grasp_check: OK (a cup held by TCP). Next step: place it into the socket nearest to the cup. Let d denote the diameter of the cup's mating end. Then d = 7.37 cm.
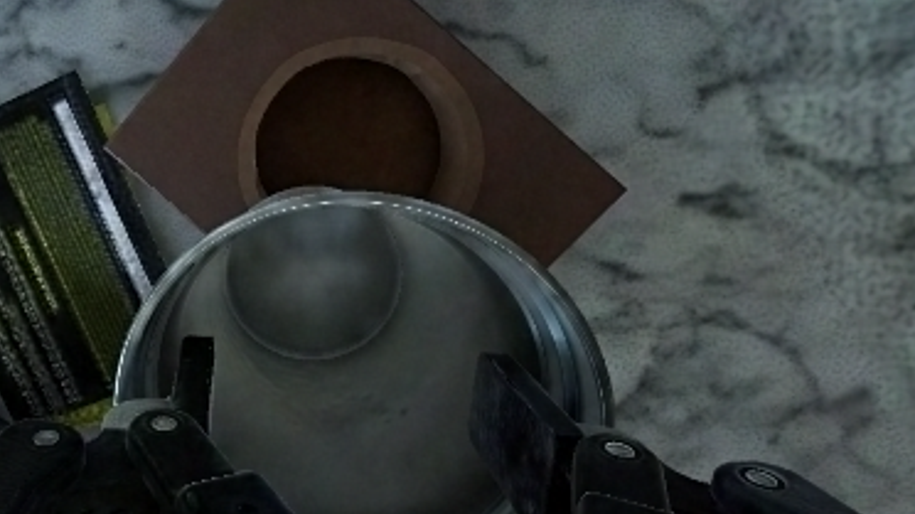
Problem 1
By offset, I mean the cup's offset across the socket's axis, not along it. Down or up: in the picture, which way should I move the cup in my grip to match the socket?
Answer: up
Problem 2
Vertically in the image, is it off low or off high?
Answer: Low
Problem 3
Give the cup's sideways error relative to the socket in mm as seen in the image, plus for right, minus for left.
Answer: -15.0 mm
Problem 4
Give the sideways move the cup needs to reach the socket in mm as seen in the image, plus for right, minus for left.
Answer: +15.0 mm
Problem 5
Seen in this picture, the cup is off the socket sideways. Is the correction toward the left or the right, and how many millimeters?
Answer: Toward the right, 15.0 mm
